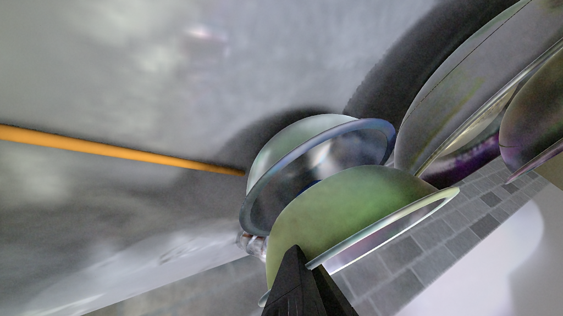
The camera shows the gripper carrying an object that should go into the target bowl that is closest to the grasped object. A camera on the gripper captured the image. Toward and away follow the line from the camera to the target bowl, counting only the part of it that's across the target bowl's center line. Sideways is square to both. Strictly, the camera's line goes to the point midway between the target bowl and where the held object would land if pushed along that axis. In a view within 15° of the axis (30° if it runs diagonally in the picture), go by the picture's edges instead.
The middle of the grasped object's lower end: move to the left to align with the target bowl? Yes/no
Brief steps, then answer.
Leading end at [325, 200], target bowl at [322, 188]
Gap along the axis ≈ 15.0 mm
Pushed straight in, it lands at [316, 188]
Its miss has a component of 4.2 px to the left
Scale that way ≈ 1.03 px/mm
Offset = 4.2 / 1.03 = 4.1 mm
=> no
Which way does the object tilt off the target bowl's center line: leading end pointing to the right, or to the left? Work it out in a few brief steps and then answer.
Leading end at [325, 200]
50 mm back along its center line: [358, 253]
If it were straight, that would be at [360, 251]
The difference has a component of 1.9 px to the left
At about 1.25 px/mm, that's 1.9 / 1.25 = 1.5 mm
Its rear end leans asin(1.5 / 50) = 2° that way, so its leading end points to the right
=> right
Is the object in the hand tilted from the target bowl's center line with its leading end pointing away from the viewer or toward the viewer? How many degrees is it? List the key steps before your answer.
If it were straight, the object would be seen about 72° from end-on
It's seen about 73° from end-on
Its rear end leans 73 - 72 = 1° away from the viewer, so its leading end points toward the viewer
=> toward, 1 deg
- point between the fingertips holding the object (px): [301, 251]
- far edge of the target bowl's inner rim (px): [334, 207]
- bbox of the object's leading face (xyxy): [274, 163, 374, 230]
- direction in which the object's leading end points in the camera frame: [-0.43, -0.74, 0.52]
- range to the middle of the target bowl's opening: 23.1 cm
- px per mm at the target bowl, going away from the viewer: 0.4
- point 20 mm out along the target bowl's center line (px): [334, 205]
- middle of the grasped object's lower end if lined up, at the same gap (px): [331, 201]
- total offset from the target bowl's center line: 11.1 mm
